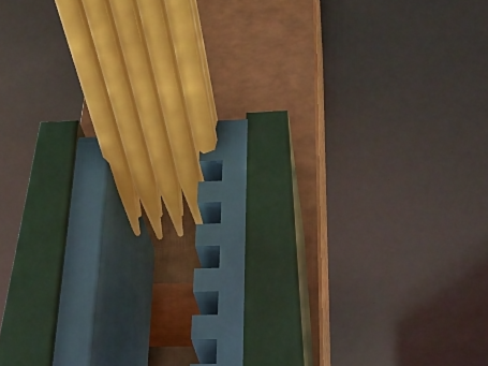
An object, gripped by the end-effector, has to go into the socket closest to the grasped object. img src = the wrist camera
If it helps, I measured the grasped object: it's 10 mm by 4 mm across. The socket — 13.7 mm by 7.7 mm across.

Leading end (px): (182, 228)
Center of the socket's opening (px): (163, 314)
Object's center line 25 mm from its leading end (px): (137, 42)
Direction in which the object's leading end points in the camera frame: [0.19, 0.63, 0.76]
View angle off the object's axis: 37°
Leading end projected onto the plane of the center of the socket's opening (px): (199, 306)
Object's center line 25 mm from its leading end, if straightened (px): (140, 41)
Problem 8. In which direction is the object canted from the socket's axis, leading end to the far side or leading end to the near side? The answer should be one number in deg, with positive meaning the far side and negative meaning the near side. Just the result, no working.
0
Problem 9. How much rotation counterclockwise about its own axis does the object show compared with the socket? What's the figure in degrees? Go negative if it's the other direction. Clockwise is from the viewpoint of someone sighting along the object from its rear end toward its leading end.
+1
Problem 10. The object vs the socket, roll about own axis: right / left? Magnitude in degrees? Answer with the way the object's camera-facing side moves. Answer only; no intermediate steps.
Right, 1°
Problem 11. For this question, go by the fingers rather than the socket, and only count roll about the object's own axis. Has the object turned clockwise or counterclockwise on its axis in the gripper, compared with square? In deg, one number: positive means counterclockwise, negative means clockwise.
+1
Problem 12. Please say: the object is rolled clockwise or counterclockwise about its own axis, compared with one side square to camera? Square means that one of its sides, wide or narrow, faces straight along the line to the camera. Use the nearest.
Clockwise
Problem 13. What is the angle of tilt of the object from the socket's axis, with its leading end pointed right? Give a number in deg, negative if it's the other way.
+1
